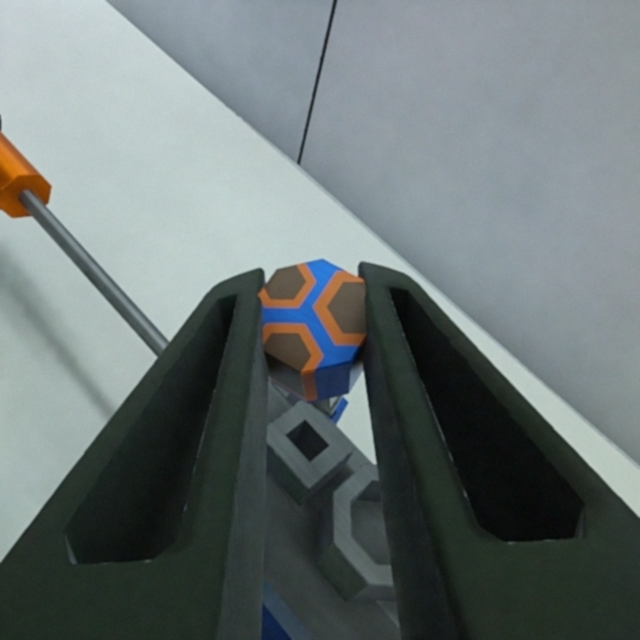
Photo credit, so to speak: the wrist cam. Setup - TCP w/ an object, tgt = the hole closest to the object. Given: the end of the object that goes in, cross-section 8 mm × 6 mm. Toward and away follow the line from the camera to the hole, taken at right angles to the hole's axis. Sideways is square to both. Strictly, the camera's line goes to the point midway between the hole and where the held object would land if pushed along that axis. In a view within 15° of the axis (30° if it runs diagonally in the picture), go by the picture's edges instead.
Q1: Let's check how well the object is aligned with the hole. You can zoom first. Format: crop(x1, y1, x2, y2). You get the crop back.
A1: crop(200, 240, 430, 470)
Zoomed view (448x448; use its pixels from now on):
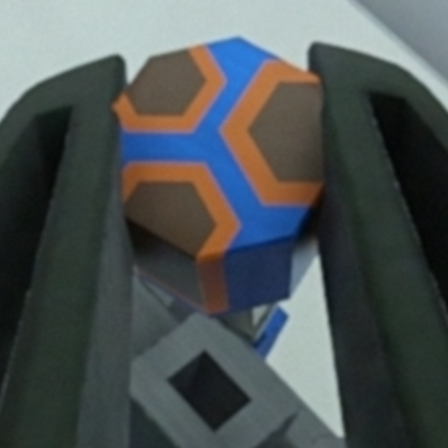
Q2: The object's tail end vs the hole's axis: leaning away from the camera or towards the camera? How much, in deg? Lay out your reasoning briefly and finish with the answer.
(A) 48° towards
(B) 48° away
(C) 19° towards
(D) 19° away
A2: Leading end at (235, 302)
30 mm back along its center line: (225, 203)
If it were straight, that would be at (314, 129)
The difference has a component of 90.9 px towards the camera
At about 9.5 px/mm, that's 90.9 / 9.5 = 9.6 mm
Its tail end leans asin(9.6 / 30) = 19° that way, so its leading end points away from the camera
So: C
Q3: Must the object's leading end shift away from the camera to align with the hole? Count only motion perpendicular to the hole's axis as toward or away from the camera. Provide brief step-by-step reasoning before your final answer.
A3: Leading end at (235, 302), hole at (209, 390)
Gap along the axis ≈ 22.1 mm
Pushed straight in, it lands at (195, 390)
Its miss has a component of 6.4 px towards the camera
Scale that way ≈ 7.49 px/mm
Offset = 6.4 / 7.49 = 0.9 mm
So: yes
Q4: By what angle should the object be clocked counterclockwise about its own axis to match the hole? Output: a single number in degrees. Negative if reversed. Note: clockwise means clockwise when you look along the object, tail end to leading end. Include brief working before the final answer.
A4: Across its leading end, its midline runs from (203, 283) to (268, 322)
Matched to the hole, that would run from (210, 276) to (261, 329)
So it's rolled about 15° counterclockwise
So: -15
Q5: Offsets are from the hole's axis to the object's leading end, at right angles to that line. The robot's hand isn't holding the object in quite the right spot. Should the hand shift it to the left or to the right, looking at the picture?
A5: It should shift it to the right.
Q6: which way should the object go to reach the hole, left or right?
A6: right
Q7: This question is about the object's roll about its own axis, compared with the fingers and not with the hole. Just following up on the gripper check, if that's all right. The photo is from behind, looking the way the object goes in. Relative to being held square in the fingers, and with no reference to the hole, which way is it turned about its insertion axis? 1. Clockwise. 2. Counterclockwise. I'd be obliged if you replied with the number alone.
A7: 1
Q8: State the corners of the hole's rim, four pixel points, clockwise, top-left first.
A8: (165, 380), (204, 348), (253, 400), (213, 433)
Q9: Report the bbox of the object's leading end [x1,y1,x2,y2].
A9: [188, 260, 283, 346]
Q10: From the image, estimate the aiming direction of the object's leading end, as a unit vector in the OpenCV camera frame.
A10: [0.03, 0.39, 0.92]
